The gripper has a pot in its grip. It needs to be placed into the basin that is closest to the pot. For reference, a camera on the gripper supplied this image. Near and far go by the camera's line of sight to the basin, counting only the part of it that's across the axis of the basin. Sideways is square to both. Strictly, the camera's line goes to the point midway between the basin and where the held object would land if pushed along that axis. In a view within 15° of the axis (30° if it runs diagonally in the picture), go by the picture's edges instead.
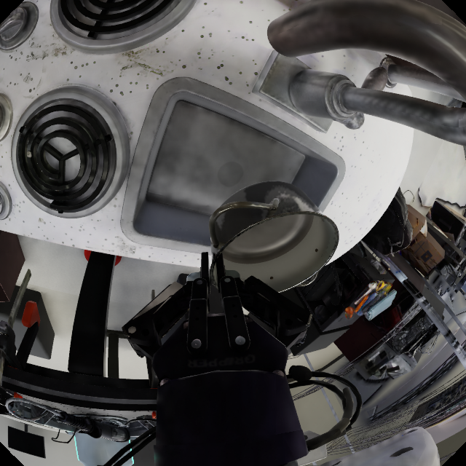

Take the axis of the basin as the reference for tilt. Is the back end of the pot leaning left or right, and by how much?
Left, 8°
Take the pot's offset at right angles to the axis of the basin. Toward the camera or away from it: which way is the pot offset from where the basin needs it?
Away
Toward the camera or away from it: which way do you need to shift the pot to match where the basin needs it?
Toward
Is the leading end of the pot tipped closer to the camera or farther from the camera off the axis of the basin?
Closer
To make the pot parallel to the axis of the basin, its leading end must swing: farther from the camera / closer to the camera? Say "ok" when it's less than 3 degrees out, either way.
Farther
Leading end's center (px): (260, 221)
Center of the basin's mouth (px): (246, 195)
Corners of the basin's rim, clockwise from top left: (173, 86), (342, 169), (284, 259), (130, 233)
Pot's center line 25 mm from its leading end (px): (267, 237)
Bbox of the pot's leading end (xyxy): [215, 182, 302, 251]
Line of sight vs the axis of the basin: 34 degrees
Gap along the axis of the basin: 0.021 m
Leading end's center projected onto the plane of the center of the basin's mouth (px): (254, 211)
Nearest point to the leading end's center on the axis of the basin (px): (252, 204)
